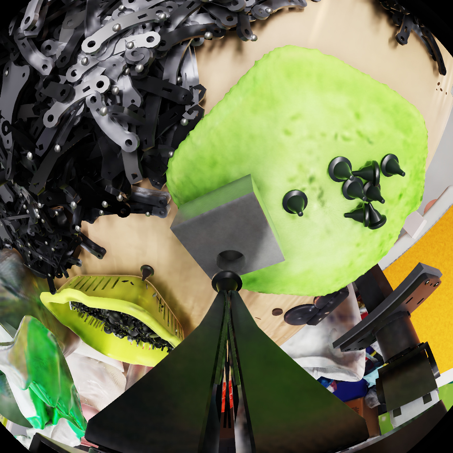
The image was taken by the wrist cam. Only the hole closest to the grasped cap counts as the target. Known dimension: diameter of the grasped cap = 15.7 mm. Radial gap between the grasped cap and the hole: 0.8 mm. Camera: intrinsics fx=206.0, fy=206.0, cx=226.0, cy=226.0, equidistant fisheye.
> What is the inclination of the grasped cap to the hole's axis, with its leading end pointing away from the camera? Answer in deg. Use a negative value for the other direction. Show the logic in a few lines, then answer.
If it were straight, the grasped cap would be seen about 50° from end-on
It's seen about 40° from end-on
Its rear end leans 50 - 40 = 10° toward the camera, so its leading end points away from the camera
Final answer: 10
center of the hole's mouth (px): (230, 261)
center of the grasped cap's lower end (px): (227, 280)
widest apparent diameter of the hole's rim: 31 px
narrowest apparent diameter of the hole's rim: 22 px
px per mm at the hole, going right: 1.8
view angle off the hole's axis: 44°
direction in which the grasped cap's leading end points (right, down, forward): [0.03, -0.43, 0.90]
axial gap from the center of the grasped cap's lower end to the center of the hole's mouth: 14.5 mm
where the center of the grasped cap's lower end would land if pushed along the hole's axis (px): (228, 261)
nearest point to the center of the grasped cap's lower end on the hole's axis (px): (229, 280)
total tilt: 9°
